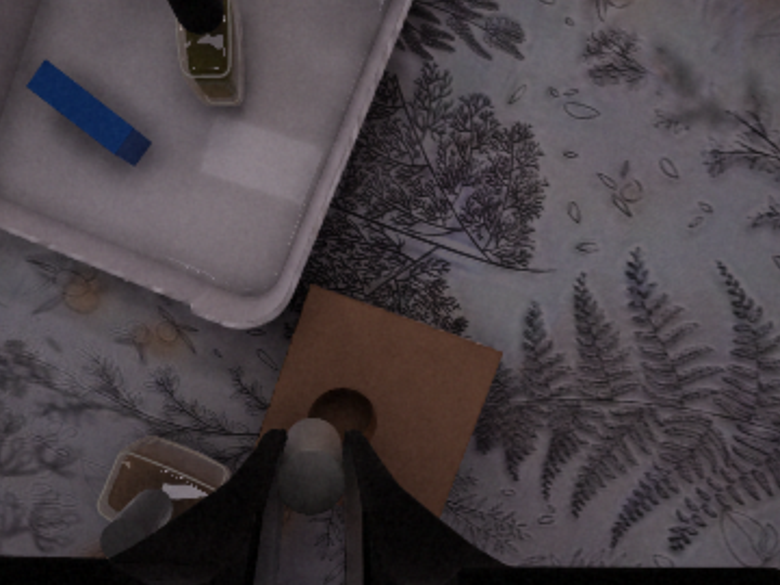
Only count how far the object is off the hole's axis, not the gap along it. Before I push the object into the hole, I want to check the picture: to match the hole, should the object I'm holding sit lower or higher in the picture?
higher

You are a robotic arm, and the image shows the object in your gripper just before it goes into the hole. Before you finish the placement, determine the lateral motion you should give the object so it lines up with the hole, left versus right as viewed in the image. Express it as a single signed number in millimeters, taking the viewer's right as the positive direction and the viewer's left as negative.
+8.5 mm
